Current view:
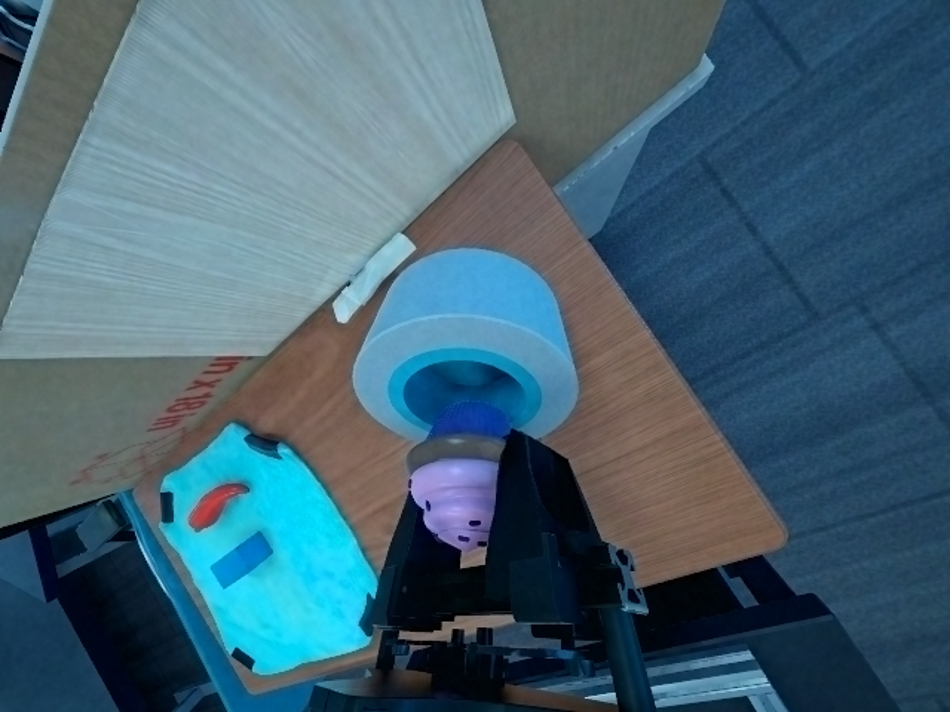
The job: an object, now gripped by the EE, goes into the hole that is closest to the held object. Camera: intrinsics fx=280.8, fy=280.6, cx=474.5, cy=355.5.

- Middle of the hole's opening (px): (464, 402)
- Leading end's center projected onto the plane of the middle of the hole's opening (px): (473, 416)

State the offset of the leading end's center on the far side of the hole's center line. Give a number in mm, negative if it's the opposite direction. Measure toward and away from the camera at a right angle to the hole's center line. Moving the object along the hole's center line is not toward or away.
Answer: 10.4

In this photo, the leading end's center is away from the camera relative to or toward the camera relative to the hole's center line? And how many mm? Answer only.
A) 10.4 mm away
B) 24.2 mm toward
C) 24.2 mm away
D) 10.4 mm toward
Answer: A
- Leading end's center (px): (473, 419)

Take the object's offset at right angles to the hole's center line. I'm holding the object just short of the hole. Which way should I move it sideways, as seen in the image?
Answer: Left.

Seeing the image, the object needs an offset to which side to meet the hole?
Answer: The left

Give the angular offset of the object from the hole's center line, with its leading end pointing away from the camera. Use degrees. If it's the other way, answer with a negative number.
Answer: 1
